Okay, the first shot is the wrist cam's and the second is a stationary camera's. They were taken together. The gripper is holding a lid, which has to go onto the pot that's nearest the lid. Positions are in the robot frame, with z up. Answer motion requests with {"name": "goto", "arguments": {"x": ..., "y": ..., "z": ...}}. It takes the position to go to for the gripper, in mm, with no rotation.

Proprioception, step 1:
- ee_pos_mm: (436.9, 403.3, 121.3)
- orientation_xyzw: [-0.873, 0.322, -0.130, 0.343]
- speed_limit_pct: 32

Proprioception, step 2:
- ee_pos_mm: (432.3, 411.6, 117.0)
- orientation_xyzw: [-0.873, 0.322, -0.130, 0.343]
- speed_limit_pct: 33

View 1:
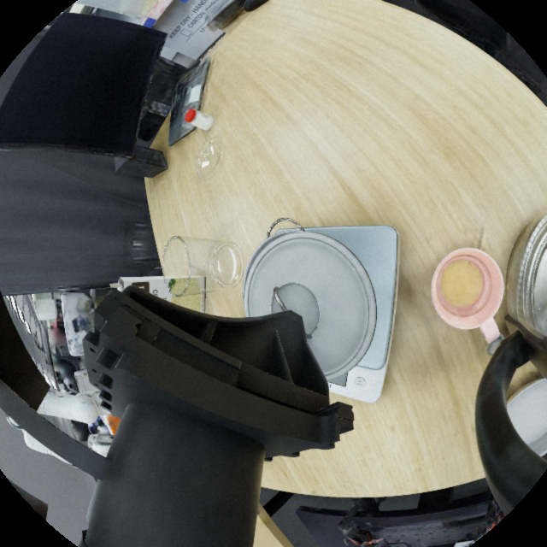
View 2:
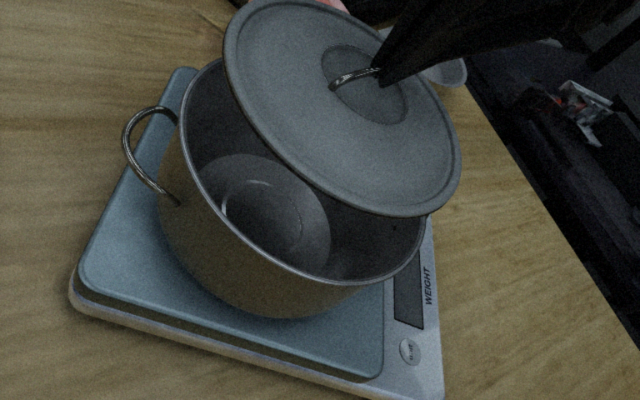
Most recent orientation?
[-0.873, 0.322, -0.130, 0.343]
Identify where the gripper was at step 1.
(436.9, 403.3, 121.3)
